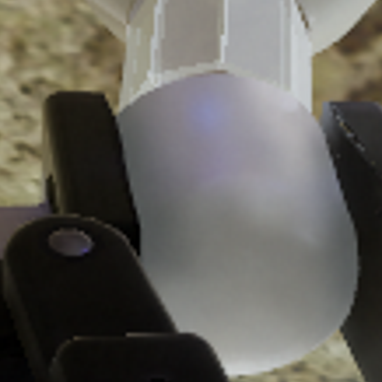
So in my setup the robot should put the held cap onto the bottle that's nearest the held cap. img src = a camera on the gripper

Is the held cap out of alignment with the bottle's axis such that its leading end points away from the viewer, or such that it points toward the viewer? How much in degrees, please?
Away, 9°
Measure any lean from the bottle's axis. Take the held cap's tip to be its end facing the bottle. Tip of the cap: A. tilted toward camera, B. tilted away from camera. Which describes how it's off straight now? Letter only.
B
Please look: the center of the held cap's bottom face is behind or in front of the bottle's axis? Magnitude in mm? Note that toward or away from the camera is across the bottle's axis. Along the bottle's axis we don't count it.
Behind, 1.9 mm
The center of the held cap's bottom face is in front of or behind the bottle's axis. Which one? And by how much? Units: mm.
Behind, 1.9 mm
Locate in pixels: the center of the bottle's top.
(213, 131)
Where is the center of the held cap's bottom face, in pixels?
(208, 170)
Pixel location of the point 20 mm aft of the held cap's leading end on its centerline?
(235, 285)
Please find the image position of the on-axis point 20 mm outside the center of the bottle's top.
(205, 258)
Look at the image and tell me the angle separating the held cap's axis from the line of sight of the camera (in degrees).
39°
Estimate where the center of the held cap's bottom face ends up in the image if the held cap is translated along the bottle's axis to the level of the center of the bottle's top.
(210, 141)
